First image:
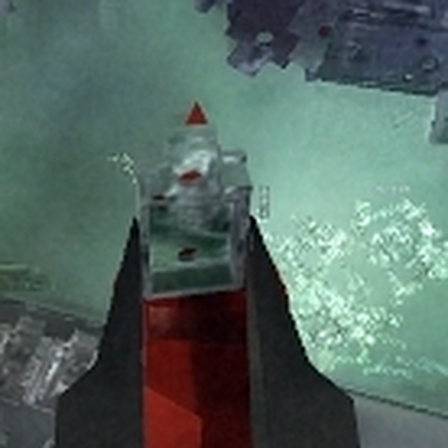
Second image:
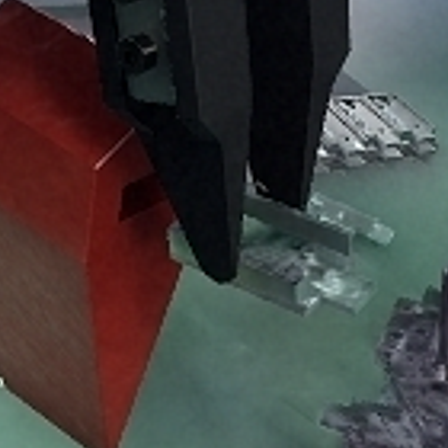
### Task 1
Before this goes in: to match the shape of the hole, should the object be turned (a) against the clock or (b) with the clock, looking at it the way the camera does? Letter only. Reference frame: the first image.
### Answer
b
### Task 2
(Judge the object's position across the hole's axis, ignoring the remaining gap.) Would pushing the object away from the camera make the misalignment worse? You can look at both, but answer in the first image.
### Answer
Yes
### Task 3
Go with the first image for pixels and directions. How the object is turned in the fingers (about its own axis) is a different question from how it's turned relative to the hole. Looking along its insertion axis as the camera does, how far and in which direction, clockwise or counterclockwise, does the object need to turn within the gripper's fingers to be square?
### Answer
It needs to turn 7° clockwise in the fingers.
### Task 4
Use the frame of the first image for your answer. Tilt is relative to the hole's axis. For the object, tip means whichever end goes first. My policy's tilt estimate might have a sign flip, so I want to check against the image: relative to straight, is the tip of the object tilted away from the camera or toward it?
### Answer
The tip is tilted away from the camera.
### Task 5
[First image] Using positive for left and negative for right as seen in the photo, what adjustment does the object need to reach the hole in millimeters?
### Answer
-2.4 mm
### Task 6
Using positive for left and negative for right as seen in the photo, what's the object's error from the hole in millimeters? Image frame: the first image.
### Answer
+2.4 mm
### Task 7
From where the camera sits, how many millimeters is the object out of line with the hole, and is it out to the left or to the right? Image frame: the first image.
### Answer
2.4 mm, to the left
